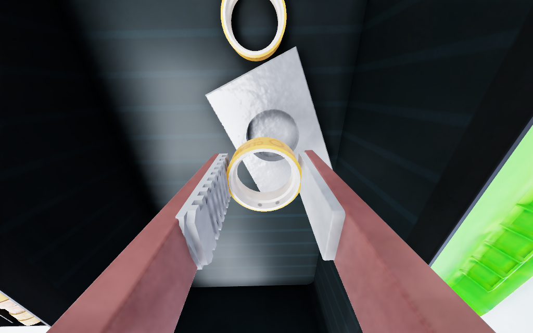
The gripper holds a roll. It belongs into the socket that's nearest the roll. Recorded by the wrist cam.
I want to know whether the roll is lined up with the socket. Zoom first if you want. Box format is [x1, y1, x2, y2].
[190, 70, 360, 240]
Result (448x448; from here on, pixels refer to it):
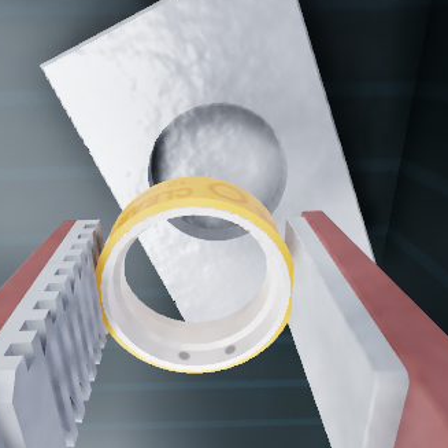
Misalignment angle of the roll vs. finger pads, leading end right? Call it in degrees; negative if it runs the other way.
0
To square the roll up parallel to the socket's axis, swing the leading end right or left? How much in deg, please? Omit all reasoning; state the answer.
0 degrees
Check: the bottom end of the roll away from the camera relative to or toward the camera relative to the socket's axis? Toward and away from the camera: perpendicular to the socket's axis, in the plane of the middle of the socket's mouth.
away
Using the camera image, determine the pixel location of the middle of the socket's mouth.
(217, 177)
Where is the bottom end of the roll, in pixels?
(195, 260)
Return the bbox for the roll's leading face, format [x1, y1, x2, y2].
[108, 175, 281, 331]
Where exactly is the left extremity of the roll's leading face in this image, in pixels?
(109, 266)
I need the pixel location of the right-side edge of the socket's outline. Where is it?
(287, 171)
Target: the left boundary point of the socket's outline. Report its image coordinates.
(148, 182)
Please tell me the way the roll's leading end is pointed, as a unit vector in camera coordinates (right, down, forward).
[-0.02, -0.44, 0.90]
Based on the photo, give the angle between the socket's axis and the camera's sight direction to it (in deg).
16 degrees
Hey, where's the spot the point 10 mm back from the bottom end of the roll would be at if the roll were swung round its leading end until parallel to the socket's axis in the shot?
(195, 286)
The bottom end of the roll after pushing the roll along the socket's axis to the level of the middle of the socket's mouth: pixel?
(195, 207)
